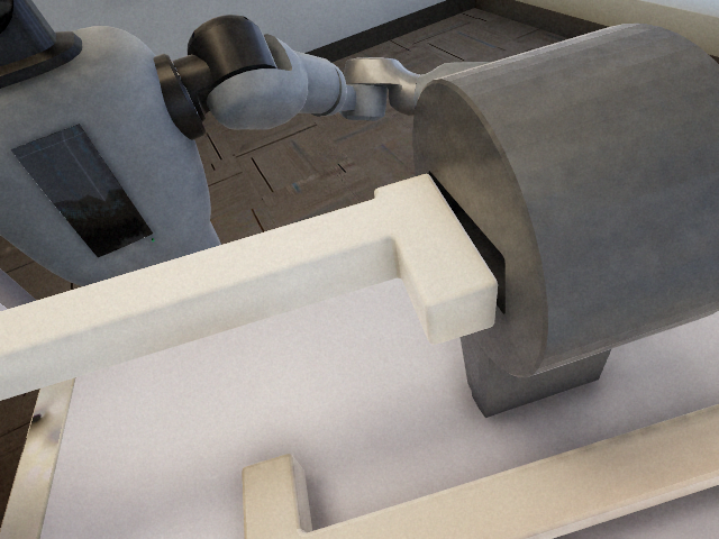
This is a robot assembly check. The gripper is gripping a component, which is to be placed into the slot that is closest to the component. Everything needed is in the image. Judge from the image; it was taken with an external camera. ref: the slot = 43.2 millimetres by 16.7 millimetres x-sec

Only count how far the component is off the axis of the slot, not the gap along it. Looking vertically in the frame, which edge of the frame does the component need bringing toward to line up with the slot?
The top edge

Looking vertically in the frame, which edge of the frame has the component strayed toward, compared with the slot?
The bottom edge

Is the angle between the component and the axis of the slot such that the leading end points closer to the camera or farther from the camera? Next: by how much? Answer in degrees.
Closer, 1°

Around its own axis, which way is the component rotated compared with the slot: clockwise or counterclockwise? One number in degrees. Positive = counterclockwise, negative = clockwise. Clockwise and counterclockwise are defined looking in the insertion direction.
-8

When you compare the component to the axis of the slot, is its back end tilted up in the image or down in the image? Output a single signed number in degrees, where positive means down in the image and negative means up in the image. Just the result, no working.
-1

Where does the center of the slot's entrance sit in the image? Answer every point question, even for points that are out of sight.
(462, 234)

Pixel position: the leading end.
(459, 242)

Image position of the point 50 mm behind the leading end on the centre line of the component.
(267, 301)

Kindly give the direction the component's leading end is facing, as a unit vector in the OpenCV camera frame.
[0.96, -0.29, 0.03]

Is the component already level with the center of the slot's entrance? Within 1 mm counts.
Yes

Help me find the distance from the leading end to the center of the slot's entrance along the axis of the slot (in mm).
0.7 mm

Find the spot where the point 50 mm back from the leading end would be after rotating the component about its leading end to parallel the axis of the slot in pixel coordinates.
(267, 304)

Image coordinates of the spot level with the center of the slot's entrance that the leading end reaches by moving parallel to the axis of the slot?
(462, 242)

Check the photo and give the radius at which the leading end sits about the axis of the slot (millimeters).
2.5 mm
